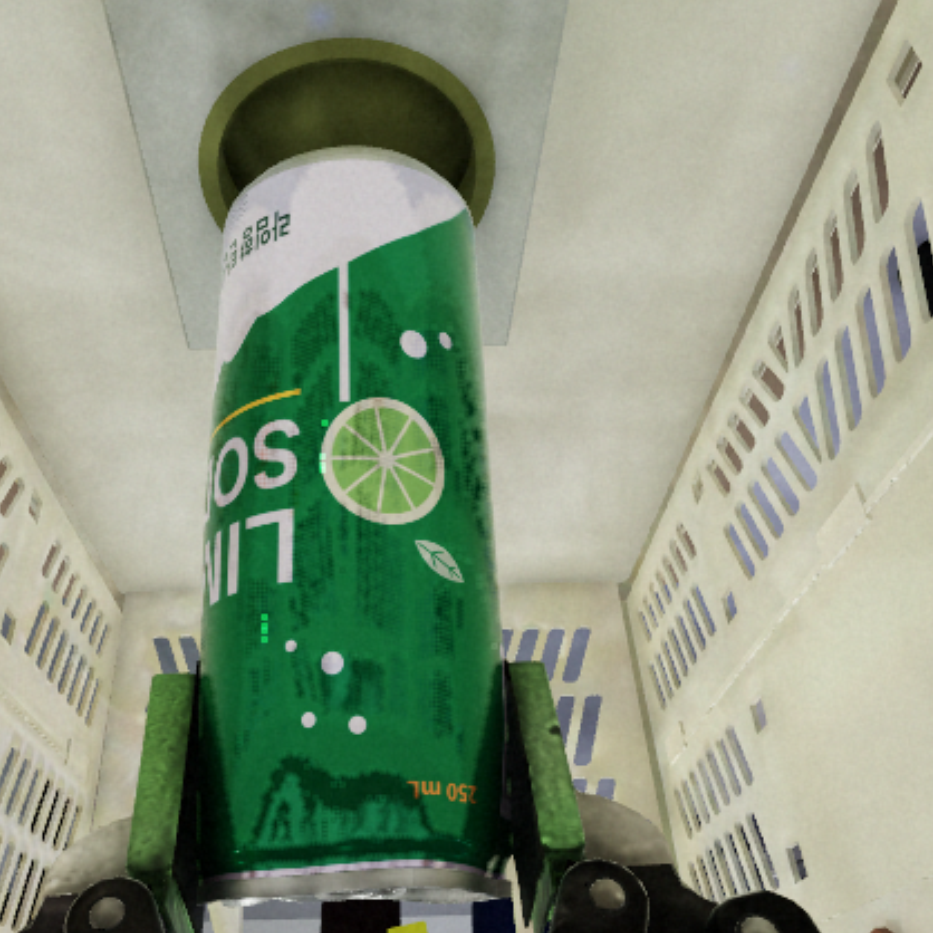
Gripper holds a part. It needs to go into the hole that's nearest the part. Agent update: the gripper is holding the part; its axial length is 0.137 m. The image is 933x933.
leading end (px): (349, 223)
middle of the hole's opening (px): (347, 181)
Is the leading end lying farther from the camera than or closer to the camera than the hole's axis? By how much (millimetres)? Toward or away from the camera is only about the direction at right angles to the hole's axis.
farther, 5 mm
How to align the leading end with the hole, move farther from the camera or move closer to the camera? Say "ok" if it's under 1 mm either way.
closer
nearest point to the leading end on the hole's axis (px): (347, 202)
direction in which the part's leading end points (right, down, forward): [-0.02, -0.94, 0.34]
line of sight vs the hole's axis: 36°
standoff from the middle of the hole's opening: 7 mm
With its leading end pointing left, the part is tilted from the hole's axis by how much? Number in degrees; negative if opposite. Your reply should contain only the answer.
0
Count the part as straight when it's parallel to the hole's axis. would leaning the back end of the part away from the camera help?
no
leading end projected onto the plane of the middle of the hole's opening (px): (349, 202)
